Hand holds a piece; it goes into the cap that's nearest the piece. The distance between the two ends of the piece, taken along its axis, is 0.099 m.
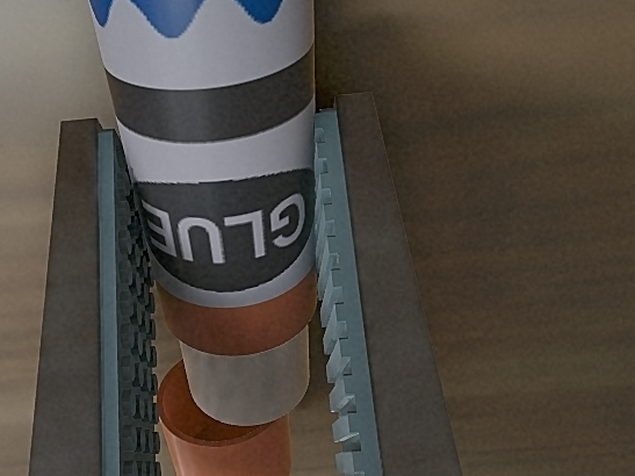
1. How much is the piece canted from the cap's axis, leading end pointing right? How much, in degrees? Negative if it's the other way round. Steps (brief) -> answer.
Leading end at (249, 376)
50 mm back along its center line: (219, 139)
If it were straight, that would be at (215, 135)
The difference has a component of 3.5 px right
At about 7.2 px/mm, that's 3.5 / 7.2 = 0.5 mm
Its rear end leans asin(0.5 / 50) = 1° that way, so its leading end points left
Final answer: -1
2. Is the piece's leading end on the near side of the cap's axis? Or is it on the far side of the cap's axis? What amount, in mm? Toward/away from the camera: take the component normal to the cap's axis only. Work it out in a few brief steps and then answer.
Leading end at (249, 376), cap at (221, 392)
Gap along the axis ≈ 5.8 mm
Pushed straight in, it lands at (251, 396)
Its miss has a component of 9.6 px to the near side
Scale that way ≈ 3.88 px/mm
Offset = 9.6 / 3.88 = 2.5 mm
Final answer: Near side, 2.5 mm
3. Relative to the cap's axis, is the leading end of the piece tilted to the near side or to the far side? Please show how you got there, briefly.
Leading end at (249, 376)
50 mm back along its center line: (219, 139)
If it were straight, that would be at (215, 135)
The difference has a component of 4.6 px to the near side
At about 3.31 px/mm, that's 4.6 / 3.31 = 1.4 mm
Its rear end leans asin(1.4 / 50) = 2° that way, so its leading end points to the far side
Final answer: Far side
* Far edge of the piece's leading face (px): (241, 334)
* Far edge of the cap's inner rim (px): (215, 350)
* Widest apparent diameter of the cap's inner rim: 118 px
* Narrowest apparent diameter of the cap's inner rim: 88 px
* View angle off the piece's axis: 41°
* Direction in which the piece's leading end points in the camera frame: [0.09, 0.74, 0.66]
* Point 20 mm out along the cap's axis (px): (207, 318)
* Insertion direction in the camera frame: [0.10, 0.76, 0.64]
